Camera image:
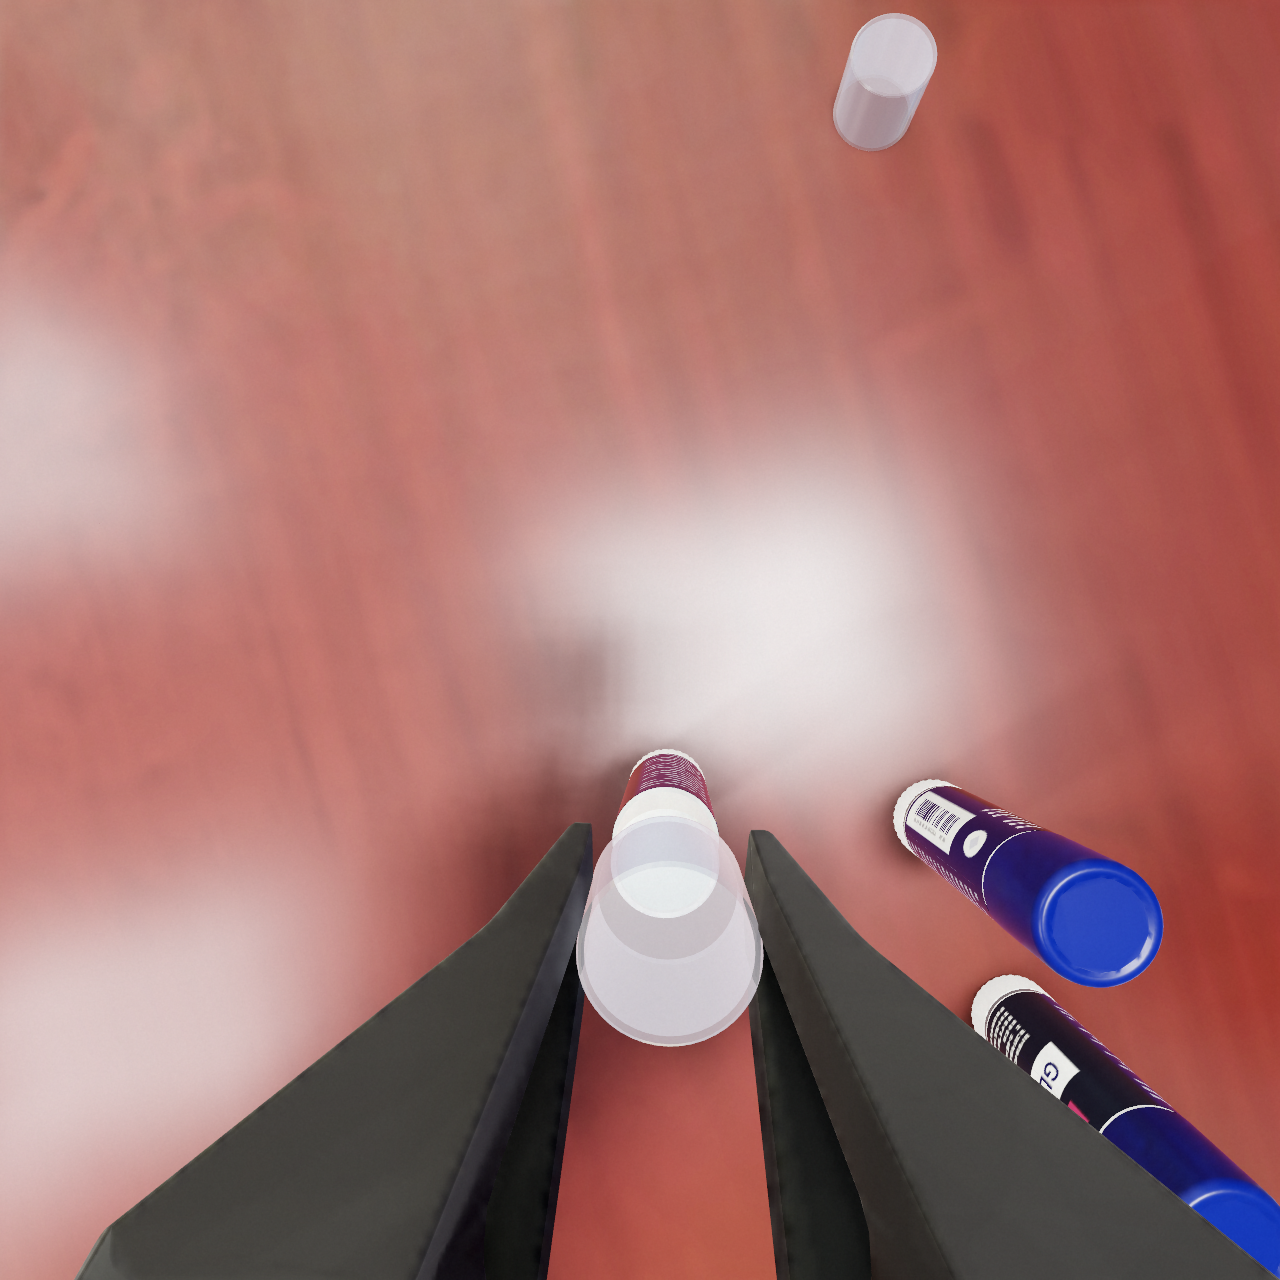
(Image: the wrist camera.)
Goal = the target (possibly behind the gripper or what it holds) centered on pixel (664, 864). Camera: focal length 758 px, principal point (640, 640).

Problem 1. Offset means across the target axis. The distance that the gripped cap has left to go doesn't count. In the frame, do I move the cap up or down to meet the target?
down
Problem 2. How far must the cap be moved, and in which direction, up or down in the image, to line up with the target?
4.0 mm down
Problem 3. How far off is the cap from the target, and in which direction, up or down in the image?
4.0 mm up
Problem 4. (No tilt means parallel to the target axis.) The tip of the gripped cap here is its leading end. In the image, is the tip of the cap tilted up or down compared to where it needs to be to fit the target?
up
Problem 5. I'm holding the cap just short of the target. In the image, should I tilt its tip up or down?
Down
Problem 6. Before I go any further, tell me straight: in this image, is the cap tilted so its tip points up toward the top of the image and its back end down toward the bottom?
Yes
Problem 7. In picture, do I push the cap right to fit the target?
No
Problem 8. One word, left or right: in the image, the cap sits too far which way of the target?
right
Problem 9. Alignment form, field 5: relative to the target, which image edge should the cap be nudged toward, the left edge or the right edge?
Left edge
